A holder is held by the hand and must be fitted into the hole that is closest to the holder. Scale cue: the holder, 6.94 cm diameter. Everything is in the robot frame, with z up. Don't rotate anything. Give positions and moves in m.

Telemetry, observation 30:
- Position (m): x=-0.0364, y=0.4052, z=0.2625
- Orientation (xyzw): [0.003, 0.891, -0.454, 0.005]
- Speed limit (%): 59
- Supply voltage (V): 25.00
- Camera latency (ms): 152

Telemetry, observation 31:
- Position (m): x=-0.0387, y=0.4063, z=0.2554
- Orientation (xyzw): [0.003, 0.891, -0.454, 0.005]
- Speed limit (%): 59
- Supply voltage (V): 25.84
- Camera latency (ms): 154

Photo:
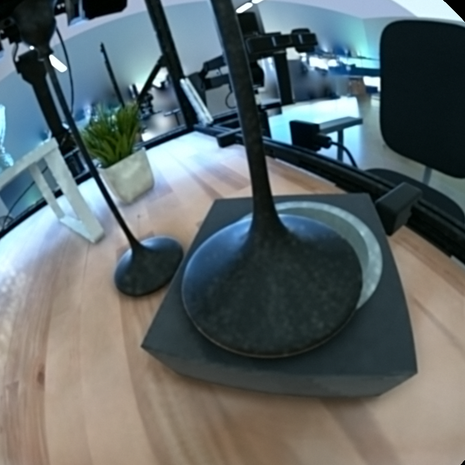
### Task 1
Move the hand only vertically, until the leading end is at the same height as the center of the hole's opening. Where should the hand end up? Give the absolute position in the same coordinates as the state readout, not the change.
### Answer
x=-0.0387, y=0.4063, z=0.2448
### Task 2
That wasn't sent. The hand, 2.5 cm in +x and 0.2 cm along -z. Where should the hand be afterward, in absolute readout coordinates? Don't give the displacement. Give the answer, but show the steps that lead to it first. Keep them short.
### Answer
Now at x=-0.0387, y=0.4063, z=0.2554
Move by x=0.0250, y=0.0000, z=-0.0020
x: -0.0387 + 0.0250 = -0.0137
y: 0.4063 + 0.0000 = 0.4063
z: 0.2554 - 0.0020 = 0.2534
Answer: x=-0.0137, y=0.4063, z=0.2534
